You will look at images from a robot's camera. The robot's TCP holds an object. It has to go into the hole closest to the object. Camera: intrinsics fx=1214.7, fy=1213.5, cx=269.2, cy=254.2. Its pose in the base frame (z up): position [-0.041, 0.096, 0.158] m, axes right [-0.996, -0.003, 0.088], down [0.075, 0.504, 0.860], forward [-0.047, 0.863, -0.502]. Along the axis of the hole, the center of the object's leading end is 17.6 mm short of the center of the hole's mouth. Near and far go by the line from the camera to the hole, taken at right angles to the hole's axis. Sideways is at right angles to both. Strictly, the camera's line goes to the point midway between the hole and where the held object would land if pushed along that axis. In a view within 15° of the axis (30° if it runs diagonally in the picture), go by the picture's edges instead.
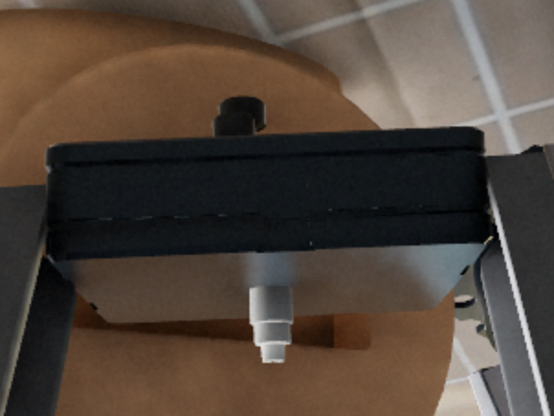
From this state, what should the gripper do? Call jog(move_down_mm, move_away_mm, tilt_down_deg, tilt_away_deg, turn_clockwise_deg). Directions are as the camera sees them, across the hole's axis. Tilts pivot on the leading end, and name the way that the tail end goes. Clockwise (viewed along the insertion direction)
jog(-1.5, -2.3, 10, 17, 4)
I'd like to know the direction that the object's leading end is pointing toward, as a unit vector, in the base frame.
[-0.04, 0.95, -0.32]
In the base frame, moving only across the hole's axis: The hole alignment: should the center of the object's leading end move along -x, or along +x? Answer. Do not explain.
+x
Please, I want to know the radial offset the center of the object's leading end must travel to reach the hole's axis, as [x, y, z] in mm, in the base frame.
[2.6, -0.9, 0.0]
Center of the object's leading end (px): (269, 273)
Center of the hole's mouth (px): (222, 290)
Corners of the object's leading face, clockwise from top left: (105, 237), (428, 224), (435, 310), (107, 324)
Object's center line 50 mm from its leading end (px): (267, 202)
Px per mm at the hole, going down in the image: 5.5
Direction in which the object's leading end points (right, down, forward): [0.00, 0.20, 0.98]
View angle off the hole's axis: 20.0 degrees
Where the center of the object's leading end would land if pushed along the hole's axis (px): (237, 291)
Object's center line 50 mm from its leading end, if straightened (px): (395, 203)
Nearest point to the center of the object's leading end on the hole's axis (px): (253, 272)
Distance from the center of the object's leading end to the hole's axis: 3 mm
